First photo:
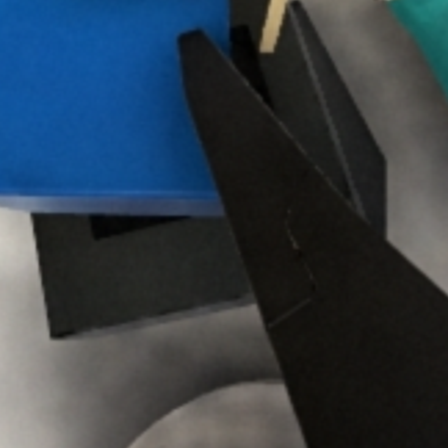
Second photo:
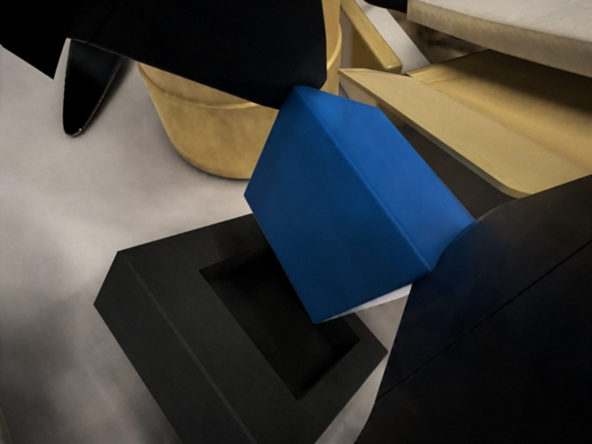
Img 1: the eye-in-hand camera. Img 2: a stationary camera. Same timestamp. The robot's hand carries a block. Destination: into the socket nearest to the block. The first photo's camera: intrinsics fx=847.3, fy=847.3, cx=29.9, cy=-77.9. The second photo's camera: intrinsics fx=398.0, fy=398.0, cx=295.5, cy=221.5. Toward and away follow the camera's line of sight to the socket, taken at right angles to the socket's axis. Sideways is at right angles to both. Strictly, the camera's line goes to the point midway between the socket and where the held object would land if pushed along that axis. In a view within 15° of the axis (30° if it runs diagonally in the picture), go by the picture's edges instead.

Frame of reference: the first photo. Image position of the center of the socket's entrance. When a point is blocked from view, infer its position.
[171, 130]
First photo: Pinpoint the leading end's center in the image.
[122, 118]
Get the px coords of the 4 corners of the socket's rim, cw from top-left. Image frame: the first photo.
[62, 80], [246, 22], [299, 189], [93, 240]
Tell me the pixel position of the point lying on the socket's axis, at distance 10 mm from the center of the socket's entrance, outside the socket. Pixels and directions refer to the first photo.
[157, 120]
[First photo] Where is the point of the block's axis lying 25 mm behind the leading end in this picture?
[76, 87]
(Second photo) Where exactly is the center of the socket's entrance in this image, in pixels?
[285, 307]
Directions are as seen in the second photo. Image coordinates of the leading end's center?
[322, 249]
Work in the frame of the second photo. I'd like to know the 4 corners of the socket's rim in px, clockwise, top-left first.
[197, 270], [275, 239], [361, 339], [298, 402]
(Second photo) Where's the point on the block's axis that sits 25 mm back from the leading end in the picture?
[388, 180]
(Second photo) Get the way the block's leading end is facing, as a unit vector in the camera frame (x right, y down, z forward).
[-0.53, 0.64, 0.56]
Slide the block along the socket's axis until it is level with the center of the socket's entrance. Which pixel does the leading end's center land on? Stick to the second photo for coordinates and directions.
[275, 302]
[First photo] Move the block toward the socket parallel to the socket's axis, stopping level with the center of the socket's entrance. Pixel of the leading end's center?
[160, 142]
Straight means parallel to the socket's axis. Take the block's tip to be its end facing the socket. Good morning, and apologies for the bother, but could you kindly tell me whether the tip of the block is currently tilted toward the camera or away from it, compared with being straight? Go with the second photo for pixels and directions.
Away
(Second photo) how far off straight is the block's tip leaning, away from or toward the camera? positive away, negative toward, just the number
+2°
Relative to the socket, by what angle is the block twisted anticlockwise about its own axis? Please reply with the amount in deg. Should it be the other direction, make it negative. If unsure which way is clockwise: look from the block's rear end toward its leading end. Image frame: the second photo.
-14
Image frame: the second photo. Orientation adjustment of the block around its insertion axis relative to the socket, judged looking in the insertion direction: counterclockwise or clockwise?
counterclockwise
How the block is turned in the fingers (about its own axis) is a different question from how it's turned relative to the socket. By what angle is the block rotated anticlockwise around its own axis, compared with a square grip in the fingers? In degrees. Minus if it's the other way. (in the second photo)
-15
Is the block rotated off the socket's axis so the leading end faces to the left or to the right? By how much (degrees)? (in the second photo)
left, 1 degree
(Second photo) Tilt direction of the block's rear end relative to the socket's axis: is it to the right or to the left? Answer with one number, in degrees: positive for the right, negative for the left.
+1
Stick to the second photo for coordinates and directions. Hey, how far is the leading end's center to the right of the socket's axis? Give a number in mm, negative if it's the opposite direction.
-3
